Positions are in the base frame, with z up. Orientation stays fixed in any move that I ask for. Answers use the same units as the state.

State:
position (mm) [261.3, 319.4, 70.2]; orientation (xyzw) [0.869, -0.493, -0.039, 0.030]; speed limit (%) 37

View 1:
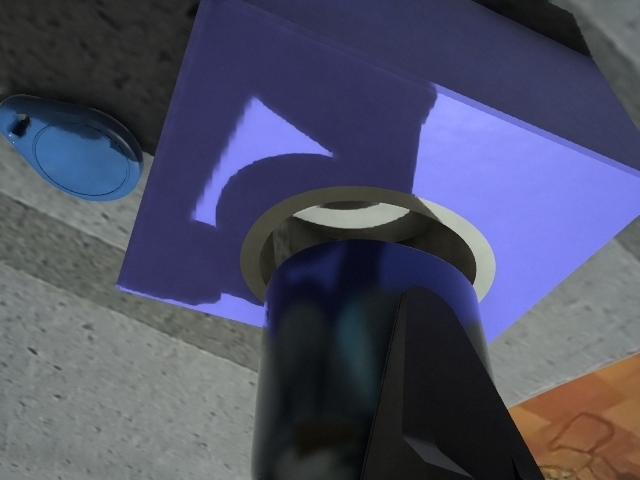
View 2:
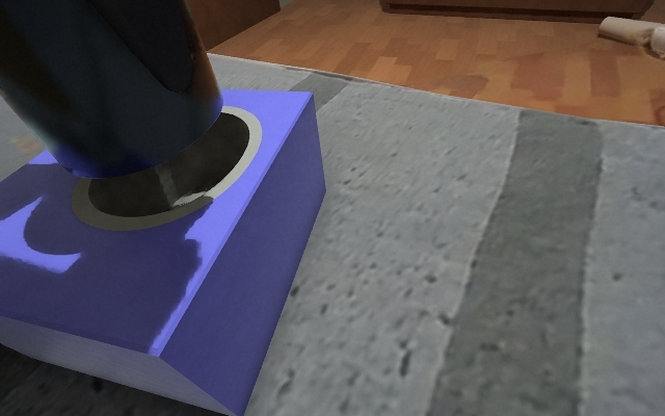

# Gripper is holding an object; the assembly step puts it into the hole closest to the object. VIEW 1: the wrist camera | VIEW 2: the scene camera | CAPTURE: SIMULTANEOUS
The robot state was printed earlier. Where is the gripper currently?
[261.3, 319.4, 70.2]
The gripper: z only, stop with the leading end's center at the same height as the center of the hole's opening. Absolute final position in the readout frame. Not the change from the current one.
[261.3, 319.4, 61.4]
